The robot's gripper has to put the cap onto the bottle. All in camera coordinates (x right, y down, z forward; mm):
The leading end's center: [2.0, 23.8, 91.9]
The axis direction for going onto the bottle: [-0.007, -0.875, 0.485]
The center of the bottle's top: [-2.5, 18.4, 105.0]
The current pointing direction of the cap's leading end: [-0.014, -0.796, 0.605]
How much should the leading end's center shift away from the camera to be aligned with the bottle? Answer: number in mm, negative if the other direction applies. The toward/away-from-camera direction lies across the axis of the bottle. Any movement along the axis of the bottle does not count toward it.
8.8
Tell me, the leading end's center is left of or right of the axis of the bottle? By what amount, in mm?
Right, 4.3 mm
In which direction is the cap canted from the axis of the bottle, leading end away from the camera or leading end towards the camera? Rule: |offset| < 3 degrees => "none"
Away
